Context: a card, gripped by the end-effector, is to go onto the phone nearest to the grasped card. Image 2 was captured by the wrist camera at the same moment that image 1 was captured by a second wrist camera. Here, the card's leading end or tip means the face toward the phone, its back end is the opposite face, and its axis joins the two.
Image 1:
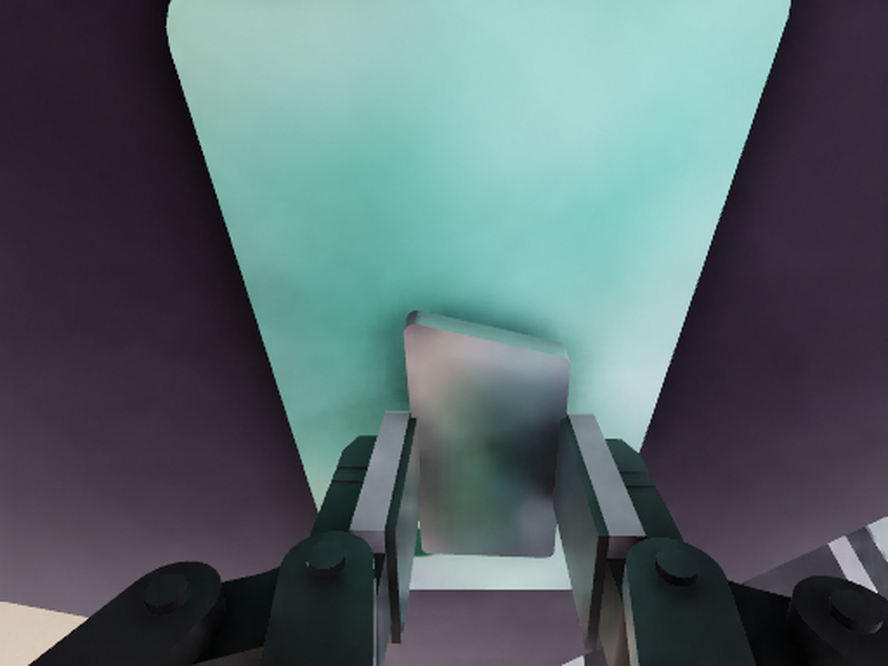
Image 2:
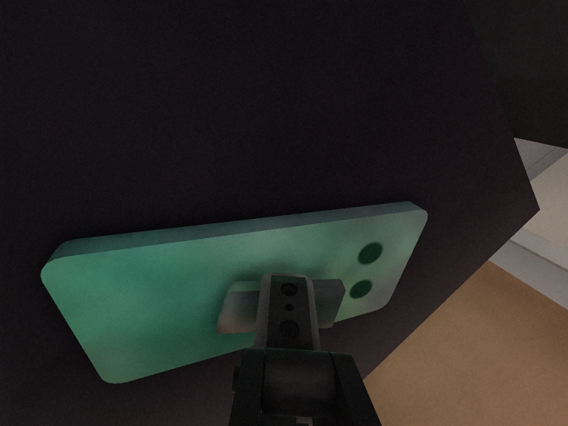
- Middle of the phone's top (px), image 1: (469, 420)
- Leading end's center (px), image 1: (486, 437)
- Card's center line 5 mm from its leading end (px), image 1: (487, 453)
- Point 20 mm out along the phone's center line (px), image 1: (473, 499)
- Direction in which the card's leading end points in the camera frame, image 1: [0.03, -0.47, 0.88]
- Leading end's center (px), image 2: (278, 302)
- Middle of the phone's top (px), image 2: (280, 292)
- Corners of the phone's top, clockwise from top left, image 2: (31, 260), (433, 208), (390, 306), (104, 389)
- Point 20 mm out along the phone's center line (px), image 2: (294, 325)
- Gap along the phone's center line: 8 mm
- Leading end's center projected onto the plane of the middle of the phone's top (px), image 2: (273, 289)
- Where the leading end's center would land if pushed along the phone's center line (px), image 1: (484, 408)

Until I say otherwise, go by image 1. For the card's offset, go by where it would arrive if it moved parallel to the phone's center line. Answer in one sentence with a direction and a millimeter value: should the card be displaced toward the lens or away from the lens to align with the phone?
It should be displaced 4 mm away from the lens.

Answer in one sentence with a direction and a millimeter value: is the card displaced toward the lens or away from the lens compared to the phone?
It is displaced 4 mm toward the lens.

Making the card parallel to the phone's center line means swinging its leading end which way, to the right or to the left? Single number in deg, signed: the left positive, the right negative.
1

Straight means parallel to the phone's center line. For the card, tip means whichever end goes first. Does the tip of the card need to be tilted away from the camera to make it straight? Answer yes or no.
no

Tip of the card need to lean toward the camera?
Yes

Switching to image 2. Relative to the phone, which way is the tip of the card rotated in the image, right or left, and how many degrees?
Right, 13 degrees
